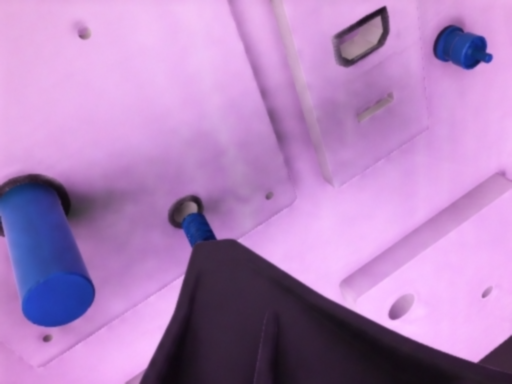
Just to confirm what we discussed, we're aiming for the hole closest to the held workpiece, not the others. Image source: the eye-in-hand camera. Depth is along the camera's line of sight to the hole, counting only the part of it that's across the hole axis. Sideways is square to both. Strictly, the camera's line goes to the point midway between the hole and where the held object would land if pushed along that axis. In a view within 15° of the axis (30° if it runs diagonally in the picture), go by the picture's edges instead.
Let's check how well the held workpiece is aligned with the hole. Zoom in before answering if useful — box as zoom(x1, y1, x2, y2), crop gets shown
zoom(130, 170, 230, 270)
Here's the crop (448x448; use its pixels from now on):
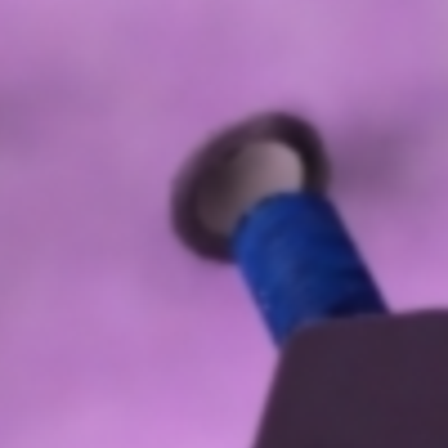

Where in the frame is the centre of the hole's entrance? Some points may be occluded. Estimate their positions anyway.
(251,191)

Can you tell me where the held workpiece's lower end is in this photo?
(284,232)

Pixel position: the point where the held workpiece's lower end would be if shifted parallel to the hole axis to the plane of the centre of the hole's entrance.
(240,172)

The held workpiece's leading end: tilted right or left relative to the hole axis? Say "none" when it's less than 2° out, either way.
Right

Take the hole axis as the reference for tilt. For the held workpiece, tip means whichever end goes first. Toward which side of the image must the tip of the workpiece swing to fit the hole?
Left

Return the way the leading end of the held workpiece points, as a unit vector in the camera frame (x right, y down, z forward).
[-0.38, -0.53, 0.75]

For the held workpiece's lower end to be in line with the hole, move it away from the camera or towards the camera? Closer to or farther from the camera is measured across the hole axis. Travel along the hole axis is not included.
Away

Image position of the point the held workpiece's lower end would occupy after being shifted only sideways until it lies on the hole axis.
(295,252)

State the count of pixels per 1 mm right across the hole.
13.4

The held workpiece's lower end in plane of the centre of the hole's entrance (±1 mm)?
No

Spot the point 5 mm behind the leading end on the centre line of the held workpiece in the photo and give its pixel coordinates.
(305,273)
